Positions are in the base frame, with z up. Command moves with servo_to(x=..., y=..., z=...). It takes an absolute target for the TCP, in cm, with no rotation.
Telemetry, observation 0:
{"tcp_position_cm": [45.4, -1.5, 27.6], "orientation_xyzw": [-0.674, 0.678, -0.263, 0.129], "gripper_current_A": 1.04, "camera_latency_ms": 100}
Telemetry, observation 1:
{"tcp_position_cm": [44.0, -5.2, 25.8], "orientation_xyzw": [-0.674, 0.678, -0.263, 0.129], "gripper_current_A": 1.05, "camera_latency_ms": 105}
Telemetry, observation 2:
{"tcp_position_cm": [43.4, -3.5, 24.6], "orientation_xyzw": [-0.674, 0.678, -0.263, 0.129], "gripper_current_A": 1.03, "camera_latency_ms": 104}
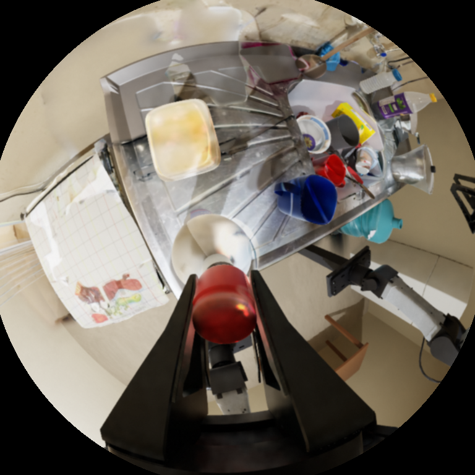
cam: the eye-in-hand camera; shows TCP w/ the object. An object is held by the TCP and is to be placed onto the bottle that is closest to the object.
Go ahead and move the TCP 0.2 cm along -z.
servo_to(x=43.4, y=-3.5, z=24.4)
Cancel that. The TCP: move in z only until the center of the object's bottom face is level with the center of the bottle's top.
servo_to(x=43.4, y=-3.5, z=22.7)
